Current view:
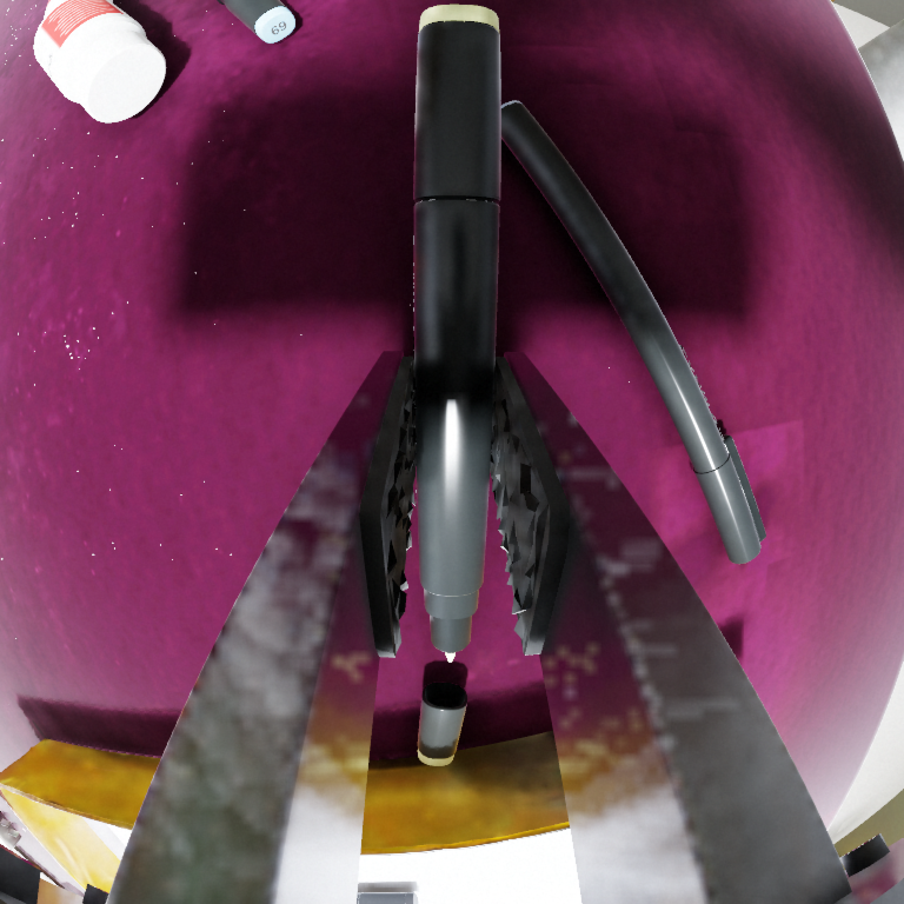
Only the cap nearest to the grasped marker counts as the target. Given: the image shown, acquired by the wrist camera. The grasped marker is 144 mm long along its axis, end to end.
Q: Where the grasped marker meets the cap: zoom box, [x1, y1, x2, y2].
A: [340, 490, 600, 750]
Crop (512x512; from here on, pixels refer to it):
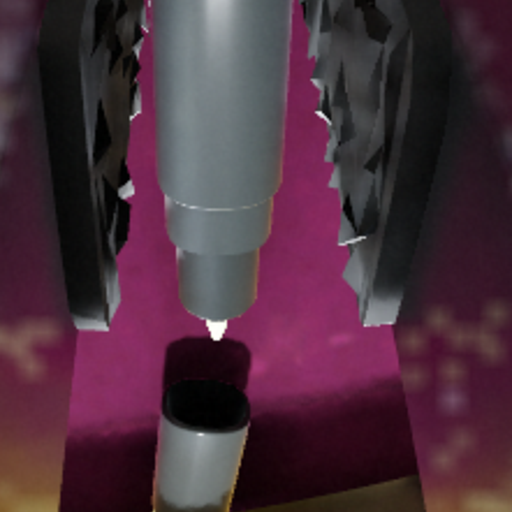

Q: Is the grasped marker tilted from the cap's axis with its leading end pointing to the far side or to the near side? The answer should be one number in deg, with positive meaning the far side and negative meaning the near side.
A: +15

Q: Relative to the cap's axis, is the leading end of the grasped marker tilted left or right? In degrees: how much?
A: Right, 5°

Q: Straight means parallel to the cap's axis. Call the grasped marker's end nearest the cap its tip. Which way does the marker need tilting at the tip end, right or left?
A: Left

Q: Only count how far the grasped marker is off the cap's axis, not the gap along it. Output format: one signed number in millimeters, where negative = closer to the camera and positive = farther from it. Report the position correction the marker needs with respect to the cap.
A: 6.8

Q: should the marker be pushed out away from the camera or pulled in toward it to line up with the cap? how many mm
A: pushed out away from the camera, 6.8 mm
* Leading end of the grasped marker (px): [216, 337]
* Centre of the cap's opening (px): [206, 403]
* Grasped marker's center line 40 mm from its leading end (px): [220, 96]
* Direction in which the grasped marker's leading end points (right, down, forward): [-0.01, 0.92, 0.39]
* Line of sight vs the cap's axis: 51°
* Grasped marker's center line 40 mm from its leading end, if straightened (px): [257, 61]
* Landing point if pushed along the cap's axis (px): [201, 430]
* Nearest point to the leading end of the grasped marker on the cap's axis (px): [221, 311]
